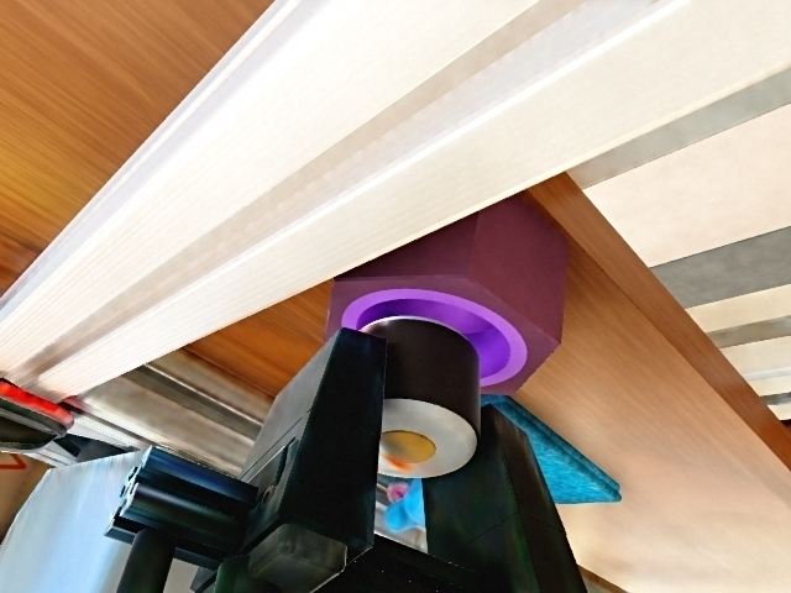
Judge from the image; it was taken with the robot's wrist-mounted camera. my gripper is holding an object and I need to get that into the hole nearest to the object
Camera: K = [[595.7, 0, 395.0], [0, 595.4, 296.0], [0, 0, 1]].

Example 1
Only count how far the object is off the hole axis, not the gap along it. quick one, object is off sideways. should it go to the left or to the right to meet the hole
to the right
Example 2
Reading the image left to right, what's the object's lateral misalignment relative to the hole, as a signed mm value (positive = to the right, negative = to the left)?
-4.0 mm
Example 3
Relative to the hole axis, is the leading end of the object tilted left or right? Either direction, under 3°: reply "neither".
left
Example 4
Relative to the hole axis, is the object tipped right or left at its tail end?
right
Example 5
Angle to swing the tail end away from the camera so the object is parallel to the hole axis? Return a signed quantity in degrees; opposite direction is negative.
+10
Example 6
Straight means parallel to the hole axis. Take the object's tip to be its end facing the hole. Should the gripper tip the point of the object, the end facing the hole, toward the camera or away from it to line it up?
Toward the camera
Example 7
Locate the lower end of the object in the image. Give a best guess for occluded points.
[412, 355]
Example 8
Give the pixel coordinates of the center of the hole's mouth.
[431, 343]
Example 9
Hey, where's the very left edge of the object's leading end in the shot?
[348, 346]
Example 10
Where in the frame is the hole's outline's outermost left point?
[356, 326]
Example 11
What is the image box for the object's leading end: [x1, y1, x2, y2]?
[349, 312, 476, 391]
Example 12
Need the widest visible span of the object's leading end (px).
128 px
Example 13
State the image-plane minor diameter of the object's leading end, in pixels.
78 px
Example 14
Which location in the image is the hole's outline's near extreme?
[442, 302]
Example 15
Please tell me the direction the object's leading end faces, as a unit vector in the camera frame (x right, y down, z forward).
[0.10, -0.73, 0.68]
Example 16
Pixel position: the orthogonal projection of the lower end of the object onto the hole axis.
[428, 358]
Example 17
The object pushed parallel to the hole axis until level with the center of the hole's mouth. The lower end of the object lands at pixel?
[415, 340]
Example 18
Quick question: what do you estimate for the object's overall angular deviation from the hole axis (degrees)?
12°
